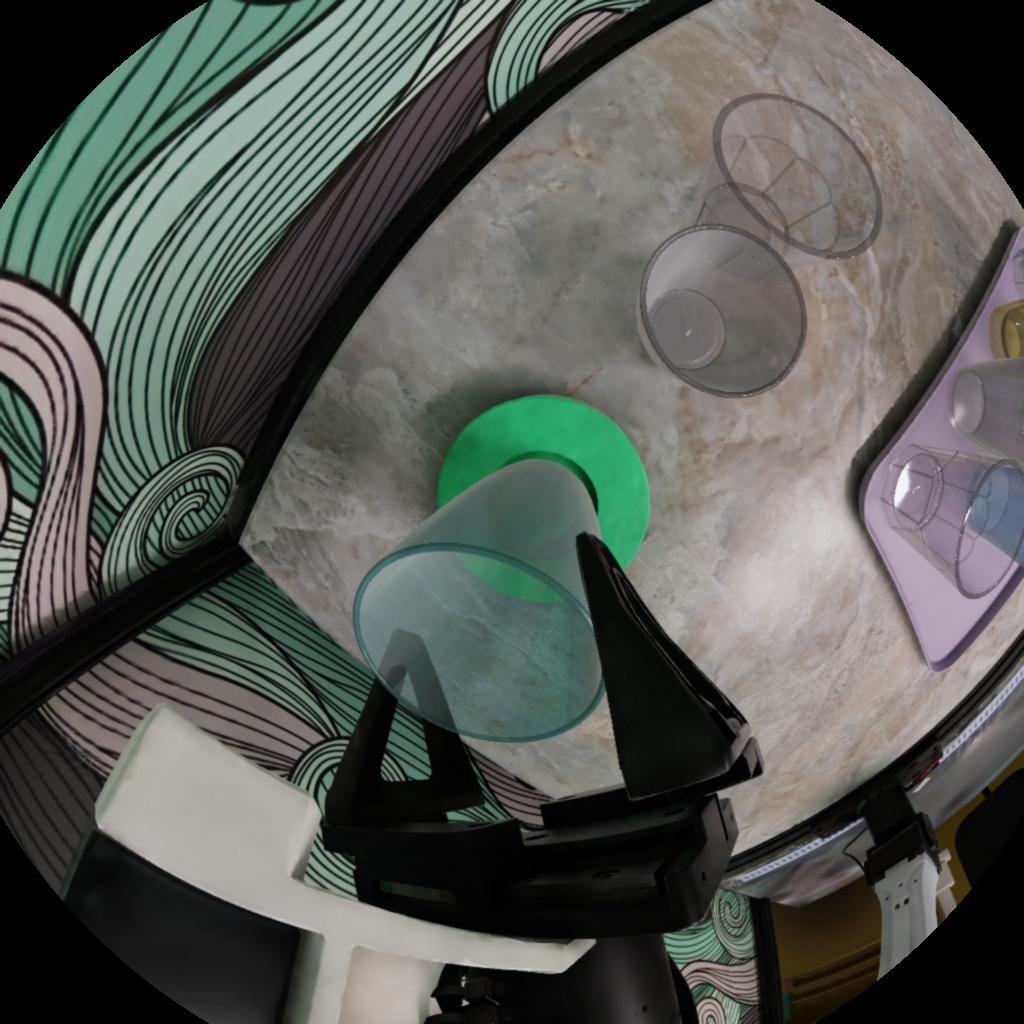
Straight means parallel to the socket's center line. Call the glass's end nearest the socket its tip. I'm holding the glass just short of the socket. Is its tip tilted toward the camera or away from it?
Toward the camera.

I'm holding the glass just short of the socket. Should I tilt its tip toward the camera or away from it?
Away from the camera.

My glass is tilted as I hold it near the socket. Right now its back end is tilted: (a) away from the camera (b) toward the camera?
a
